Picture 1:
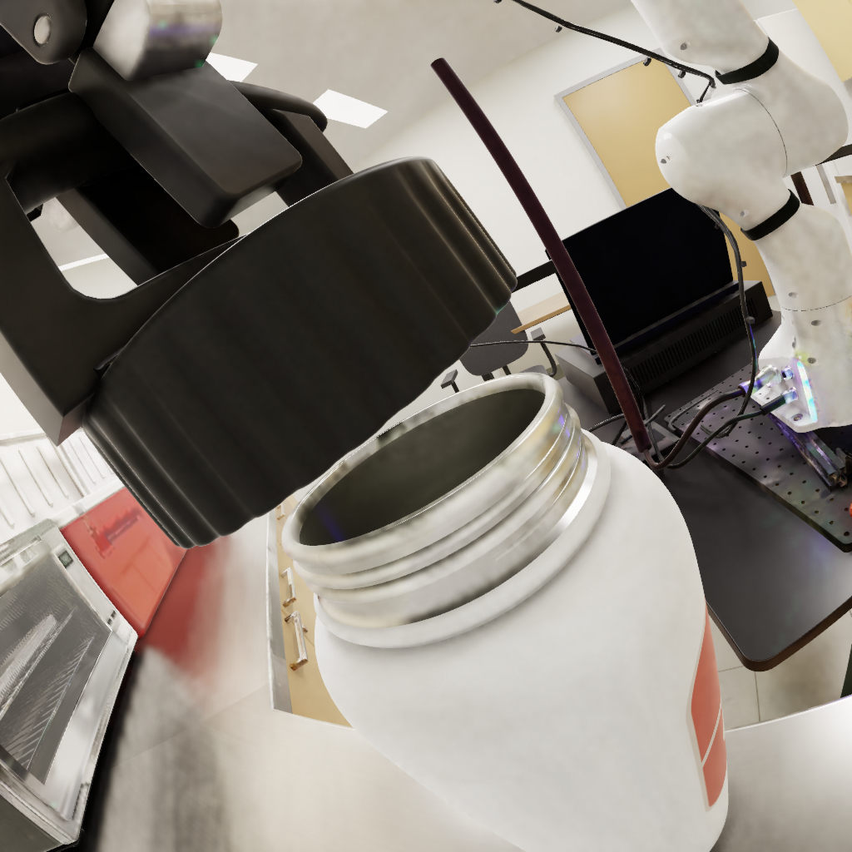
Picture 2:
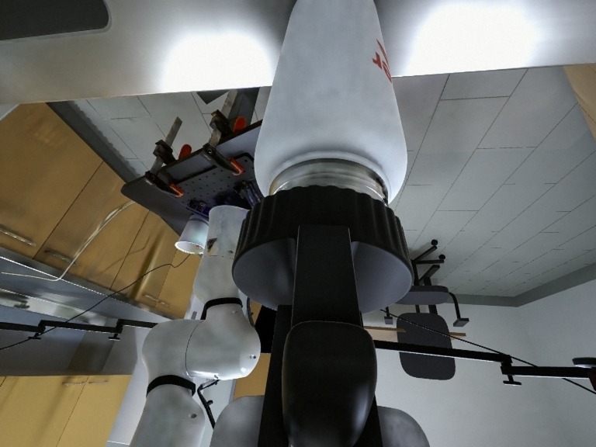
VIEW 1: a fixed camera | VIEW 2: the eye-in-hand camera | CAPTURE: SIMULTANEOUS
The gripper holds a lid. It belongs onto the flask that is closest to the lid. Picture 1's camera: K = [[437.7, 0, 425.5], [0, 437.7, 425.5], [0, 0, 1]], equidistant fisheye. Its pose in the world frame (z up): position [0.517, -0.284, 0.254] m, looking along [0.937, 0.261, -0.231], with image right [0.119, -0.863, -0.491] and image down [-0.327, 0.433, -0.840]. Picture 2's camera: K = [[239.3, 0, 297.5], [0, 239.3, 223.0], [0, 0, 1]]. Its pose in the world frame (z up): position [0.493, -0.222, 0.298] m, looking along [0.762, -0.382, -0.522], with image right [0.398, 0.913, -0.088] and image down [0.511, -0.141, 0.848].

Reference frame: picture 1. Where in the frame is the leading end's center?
[335, 397]
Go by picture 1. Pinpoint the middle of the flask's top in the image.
[410, 449]
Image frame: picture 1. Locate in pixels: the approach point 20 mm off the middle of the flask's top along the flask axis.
[358, 362]
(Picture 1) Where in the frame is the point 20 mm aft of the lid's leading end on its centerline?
[261, 300]
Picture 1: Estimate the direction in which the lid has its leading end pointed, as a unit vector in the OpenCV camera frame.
[0.55, 0.76, 0.34]
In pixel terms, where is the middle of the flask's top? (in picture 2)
[325, 224]
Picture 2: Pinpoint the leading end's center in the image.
[319, 241]
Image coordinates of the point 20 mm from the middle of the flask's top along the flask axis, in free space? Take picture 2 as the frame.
[324, 259]
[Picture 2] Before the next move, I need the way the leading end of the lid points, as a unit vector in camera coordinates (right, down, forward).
[0.09, -0.76, 0.64]
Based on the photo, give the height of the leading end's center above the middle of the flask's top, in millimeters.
17.3
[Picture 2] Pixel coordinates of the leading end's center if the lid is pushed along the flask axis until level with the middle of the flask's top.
[321, 210]
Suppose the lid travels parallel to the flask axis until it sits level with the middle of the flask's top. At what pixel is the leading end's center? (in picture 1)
[389, 483]
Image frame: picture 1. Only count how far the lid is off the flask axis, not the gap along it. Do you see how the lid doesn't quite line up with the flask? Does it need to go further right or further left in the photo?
It needs to go further right.
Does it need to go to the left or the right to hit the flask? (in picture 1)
right
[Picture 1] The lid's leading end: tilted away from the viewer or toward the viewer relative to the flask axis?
Away
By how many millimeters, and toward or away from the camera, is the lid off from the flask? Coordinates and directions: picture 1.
11.9 mm toward the camera.
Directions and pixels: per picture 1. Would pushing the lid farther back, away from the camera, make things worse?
No
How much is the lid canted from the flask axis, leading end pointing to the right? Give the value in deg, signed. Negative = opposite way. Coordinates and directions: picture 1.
6
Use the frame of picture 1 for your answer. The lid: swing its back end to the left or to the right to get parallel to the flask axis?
Right
